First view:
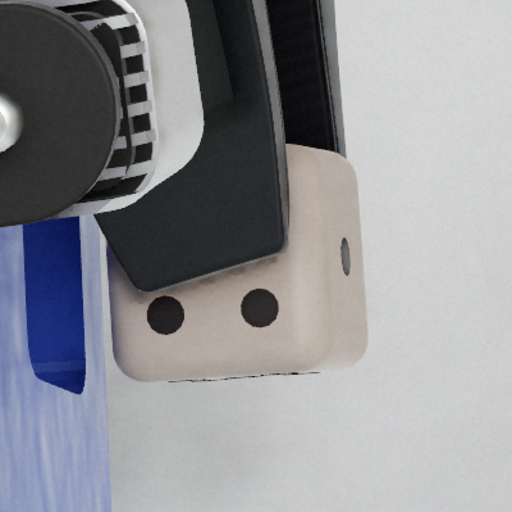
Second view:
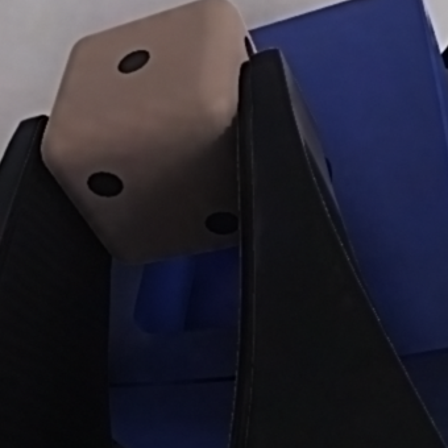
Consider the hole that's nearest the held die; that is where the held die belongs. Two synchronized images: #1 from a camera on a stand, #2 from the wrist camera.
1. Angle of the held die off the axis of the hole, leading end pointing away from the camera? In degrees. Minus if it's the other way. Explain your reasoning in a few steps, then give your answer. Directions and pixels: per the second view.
Leading end at [207, 194]
30 mm back along its center line: [134, 62]
If it were straight, that would be at [123, 65]
The difference has a component of 2.9 px closer to the camera
At about 3.31 px/mm, that's 2.9 / 3.31 = 0.9 mm
Its back end leans asin(0.9 / 30) = 2° that way, so its leading end points farther from the camera
Answer: 2

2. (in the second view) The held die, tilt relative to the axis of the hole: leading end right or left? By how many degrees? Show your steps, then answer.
Leading end at [207, 194]
30 mm back along its center line: [134, 62]
If it were straight, that would be at [123, 65]
The difference has a component of 10.5 px right
At about 6.82 px/mm, that's 10.5 / 6.82 = 1.5 mm
Its back end leans asin(1.5 / 30) = 3° that way, so its leading end points left
Answer: left, 3°

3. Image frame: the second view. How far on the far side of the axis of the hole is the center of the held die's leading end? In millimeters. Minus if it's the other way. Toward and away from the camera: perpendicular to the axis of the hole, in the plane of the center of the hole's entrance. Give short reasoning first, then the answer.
The second view: leading end at [207, 194], hole at [234, 241]
The first view: leading end at [128, 273], hole at [53, 257]
Let g be the gap along the axis, d the offset away from the second view's camera, and s the offset to the right in the second view
s ≈ 0.4 mm
In the second view it looks 9.2 mm out along the axis: 0.7 g + 0.72 d = 9.2
In the first view it looks 3.0 mm across the axis (down is positive): 0.92 d + 0.4 s = 3.0
Solving: g = 10.0 mm, d = 3.1 mm
Answer: 3.1

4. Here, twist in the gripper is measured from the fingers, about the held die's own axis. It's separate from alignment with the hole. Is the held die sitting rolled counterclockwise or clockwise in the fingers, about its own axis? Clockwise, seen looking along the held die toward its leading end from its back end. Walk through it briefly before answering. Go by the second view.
Across its leading end, its midline runs from [134, 210] to [285, 176]
Square in the fingers, that would run from [134, 208] to [285, 178]
So it's rolled about 2° counterclockwise
Answer: counterclockwise

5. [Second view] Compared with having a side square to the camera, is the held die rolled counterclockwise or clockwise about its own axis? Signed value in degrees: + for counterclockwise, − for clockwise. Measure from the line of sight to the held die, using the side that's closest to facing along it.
-23

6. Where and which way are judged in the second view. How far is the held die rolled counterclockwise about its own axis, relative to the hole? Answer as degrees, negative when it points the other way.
5

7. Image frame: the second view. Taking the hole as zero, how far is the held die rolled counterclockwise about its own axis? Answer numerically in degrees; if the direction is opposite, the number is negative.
5
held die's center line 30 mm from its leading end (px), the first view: [344, 256]
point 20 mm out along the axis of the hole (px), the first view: [197, 246]
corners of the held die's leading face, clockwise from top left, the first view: [94, 168], [148, 175], [161, 375], [108, 375]
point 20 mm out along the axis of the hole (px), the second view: [186, 167]
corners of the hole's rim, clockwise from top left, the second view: [163, 185], [332, 147], [328, 312], [127, 336]
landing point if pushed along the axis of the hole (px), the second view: [229, 229]
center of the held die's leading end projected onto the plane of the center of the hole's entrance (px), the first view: [56, 278]

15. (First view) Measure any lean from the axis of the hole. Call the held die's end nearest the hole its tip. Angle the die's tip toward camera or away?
toward

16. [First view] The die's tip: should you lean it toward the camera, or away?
toward

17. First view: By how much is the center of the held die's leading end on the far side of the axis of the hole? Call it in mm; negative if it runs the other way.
0.9
